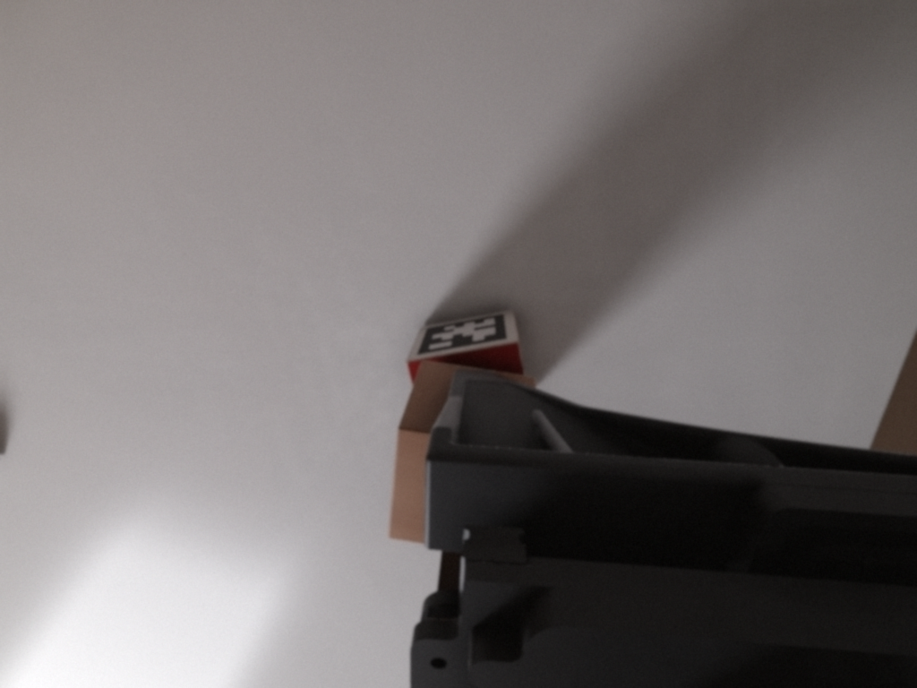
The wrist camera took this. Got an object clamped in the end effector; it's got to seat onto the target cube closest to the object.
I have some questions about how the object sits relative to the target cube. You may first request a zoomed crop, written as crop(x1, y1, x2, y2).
crop(370, 330, 590, 550)
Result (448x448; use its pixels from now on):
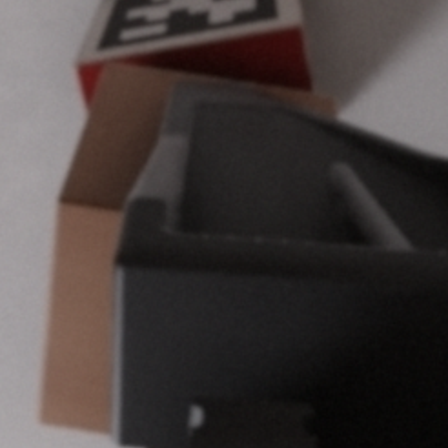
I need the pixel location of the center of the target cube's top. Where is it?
[209, 149]
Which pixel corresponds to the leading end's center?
[206, 175]
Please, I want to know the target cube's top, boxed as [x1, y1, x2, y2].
[69, 21, 343, 266]
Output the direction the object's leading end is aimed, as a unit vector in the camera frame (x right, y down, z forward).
[0.08, -0.39, 0.92]
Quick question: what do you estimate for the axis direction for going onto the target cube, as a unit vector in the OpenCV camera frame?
[0.05, -0.32, 0.94]
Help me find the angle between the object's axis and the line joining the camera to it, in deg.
32 deg
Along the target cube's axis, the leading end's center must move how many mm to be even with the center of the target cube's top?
2.6 mm
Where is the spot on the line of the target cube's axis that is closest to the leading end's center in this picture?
[209, 156]
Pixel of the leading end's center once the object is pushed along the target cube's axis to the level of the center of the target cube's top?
[207, 169]
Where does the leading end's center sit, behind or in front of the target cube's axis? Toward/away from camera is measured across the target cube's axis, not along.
Behind
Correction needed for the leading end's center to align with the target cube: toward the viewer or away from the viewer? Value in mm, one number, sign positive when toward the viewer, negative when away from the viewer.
+3.7
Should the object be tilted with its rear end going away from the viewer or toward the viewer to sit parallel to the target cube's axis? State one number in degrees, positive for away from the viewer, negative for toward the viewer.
-4
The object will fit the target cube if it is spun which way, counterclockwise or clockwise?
counterclockwise
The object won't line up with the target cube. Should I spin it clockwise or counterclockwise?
Spin it 20° counterclockwise.
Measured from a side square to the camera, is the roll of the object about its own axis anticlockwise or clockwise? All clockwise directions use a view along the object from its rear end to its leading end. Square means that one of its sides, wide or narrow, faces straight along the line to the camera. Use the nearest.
Clockwise
